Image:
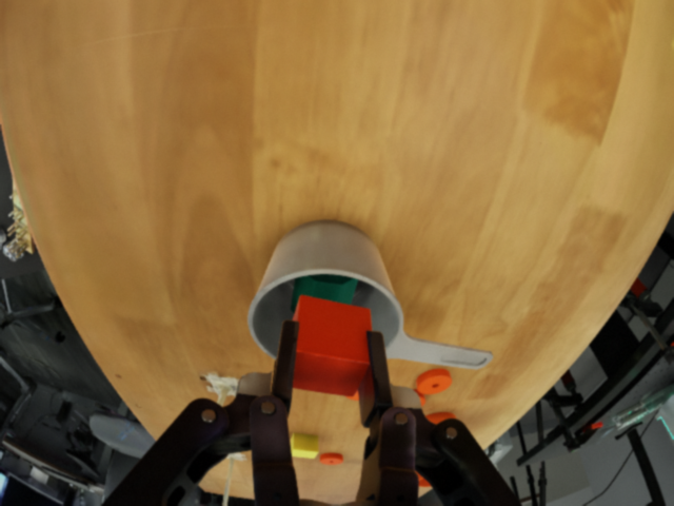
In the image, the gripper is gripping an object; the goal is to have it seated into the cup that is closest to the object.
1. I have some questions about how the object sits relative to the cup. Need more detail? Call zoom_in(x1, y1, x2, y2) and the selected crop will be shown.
zoom_in(160, 130, 470, 440)
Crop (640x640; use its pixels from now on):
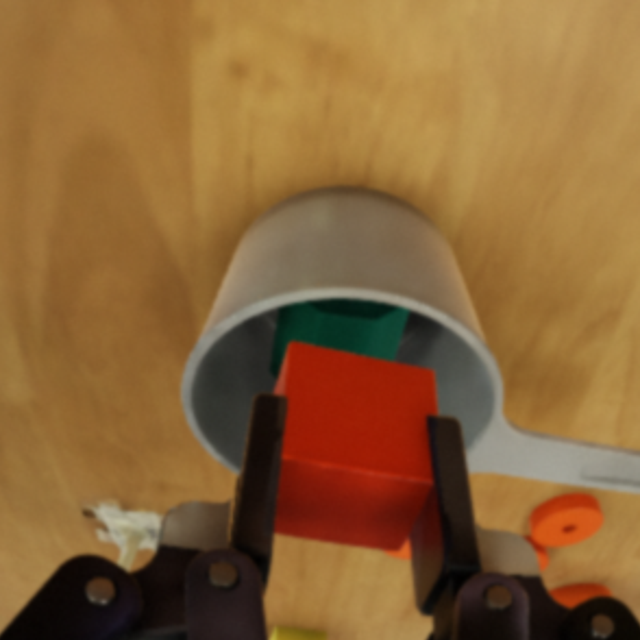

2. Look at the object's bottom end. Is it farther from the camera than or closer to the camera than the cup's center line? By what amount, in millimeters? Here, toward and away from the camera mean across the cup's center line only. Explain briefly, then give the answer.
Leading end at (347, 395), cup at (342, 415)
Gap along the axis ≈ 10.9 mm
Pushed straight in, it lands at (347, 362)
Its miss has a component of 53.1 px closer to the camera
Scale that way ≈ 2.62 px/mm
Offset = 53.1 / 2.62 = 20.3 mm
=> Closer, 20.3 mm

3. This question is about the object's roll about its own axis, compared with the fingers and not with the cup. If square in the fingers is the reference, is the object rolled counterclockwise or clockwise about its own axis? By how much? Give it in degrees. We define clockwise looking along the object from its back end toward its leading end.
Clockwise, 5°
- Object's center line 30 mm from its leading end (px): (345, 500)
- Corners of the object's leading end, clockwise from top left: (289, 337), (435, 368), (397, 443), (265, 418)
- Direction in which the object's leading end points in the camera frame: [-0.01, -0.57, 0.82]
